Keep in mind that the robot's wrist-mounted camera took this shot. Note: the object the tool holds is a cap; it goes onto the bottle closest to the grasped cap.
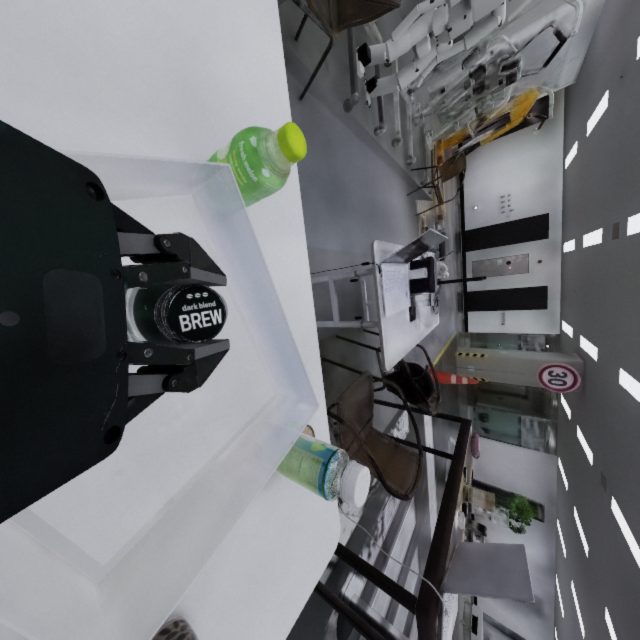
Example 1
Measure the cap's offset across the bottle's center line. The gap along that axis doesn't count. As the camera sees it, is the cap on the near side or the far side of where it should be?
the near side
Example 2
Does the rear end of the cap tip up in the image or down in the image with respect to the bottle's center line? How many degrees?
Down, 1°
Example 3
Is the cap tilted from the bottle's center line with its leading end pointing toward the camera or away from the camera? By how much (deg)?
Toward, 1°
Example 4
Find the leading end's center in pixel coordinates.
[186, 314]
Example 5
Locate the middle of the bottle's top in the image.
[206, 310]
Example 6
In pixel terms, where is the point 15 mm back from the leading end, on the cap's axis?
[197, 313]
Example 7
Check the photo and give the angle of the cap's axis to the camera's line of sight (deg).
24°
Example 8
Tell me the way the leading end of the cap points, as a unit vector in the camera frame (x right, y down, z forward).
[-0.81, 0.00, 0.59]
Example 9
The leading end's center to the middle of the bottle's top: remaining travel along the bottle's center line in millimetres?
3.0 mm
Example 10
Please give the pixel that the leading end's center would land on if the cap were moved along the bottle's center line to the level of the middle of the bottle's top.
[184, 314]
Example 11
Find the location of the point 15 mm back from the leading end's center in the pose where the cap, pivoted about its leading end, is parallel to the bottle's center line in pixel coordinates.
[197, 313]
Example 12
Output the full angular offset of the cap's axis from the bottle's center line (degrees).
1°
